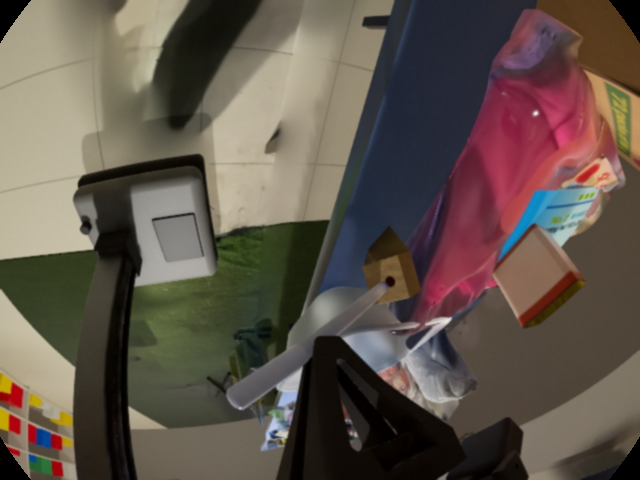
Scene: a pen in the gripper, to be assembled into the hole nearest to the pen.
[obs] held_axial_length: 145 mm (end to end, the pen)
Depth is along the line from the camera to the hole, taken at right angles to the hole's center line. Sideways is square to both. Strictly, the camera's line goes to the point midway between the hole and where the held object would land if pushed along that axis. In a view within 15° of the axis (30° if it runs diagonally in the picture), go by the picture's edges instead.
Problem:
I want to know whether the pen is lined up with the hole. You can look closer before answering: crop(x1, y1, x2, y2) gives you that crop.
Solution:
crop(330, 220, 430, 320)
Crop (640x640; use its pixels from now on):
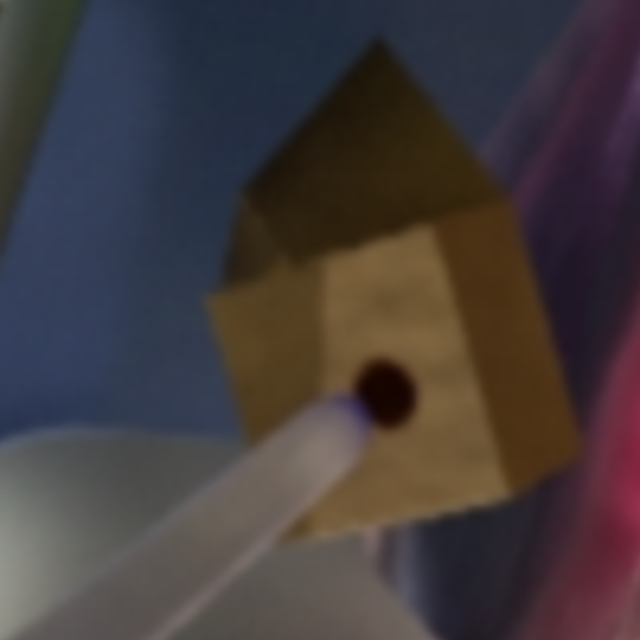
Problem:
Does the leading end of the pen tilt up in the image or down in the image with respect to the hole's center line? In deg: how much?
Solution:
9° up
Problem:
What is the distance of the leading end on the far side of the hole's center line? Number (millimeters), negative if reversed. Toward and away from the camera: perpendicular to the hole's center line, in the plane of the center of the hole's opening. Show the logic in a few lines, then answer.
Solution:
Leading end at x=348, y=419, hole at x=385, y=394
Gap along the axis ≈ 18.7 mm
Pushed straight in, it lands at x=418, y=389
Its miss has a component of 33.0 px toward the camera
Scale that way ≈ 6.44 px/mm
Offset = 33.0 / 6.44 = 5.1 mm
Answer: -5.1
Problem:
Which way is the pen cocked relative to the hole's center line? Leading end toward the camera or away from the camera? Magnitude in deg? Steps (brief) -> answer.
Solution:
Leading end at x=348, y=419
50 mm back along its center line: x=155, y=584
If it were straight, that would be at x=93, y=521
The difference has a component of 30.4 px toward the camera
At about 7.58 px/mm, that's 30.4 / 7.58 = 4.0 mm
Its back end leans asin(4.0 / 50) = 5° that way, so its leading end points away from the camera
Answer: 5° away
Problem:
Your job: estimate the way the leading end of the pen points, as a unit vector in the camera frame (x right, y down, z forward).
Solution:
[0.58, -0.18, 0.79]
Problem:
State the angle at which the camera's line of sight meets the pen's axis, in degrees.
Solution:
30
